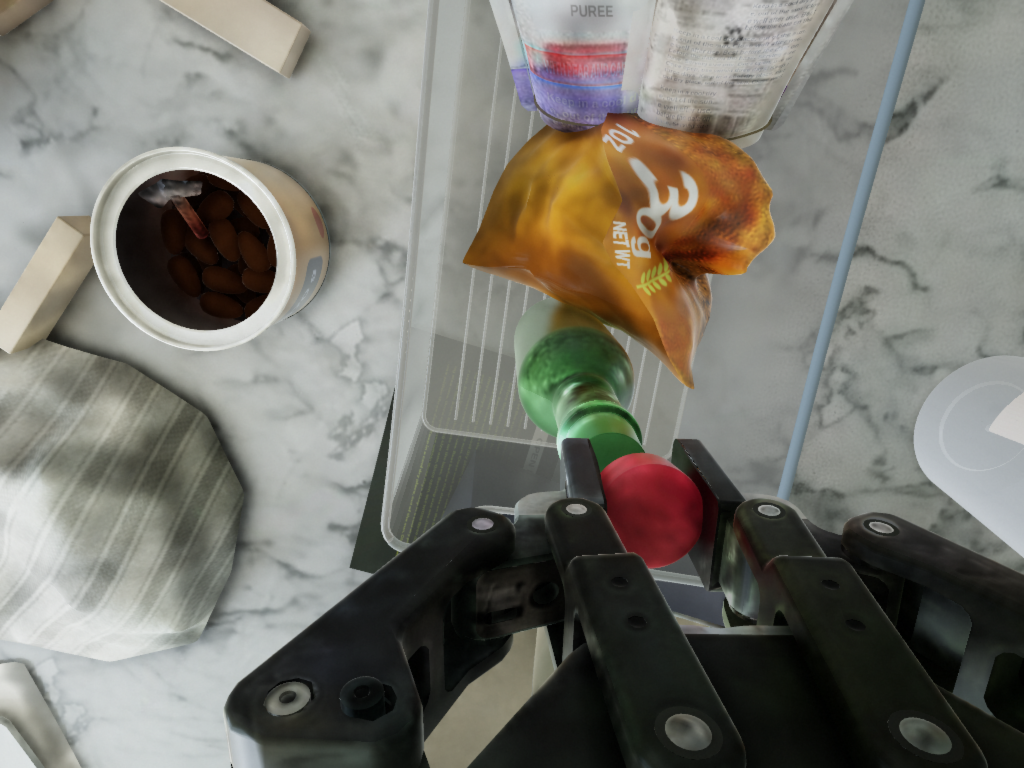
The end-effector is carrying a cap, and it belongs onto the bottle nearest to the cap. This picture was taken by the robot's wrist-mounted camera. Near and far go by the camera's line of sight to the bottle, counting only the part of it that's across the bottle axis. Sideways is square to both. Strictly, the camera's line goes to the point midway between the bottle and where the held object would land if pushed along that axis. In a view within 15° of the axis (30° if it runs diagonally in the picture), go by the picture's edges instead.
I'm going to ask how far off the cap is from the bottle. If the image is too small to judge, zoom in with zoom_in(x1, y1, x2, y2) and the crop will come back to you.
zoom_in(580, 400, 780, 600)
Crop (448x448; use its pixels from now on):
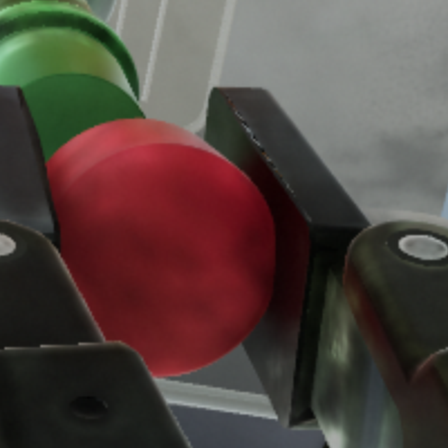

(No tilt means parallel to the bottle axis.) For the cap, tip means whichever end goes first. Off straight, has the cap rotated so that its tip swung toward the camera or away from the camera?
Away from the camera

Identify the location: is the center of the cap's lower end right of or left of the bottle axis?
right

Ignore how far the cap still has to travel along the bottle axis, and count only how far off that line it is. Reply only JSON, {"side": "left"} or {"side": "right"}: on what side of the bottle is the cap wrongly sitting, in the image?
{"side": "right"}

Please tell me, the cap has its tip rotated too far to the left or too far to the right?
Too far to the left.

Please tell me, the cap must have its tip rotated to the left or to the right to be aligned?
To the right.
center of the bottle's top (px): (67, 154)
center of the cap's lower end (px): (132, 226)
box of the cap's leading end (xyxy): [22, 117, 242, 333]
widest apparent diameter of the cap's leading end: 224 px
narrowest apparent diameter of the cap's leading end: 211 px
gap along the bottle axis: 0.022 m
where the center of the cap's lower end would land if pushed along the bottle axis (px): (95, 146)
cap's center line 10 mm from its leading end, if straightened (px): (152, 270)
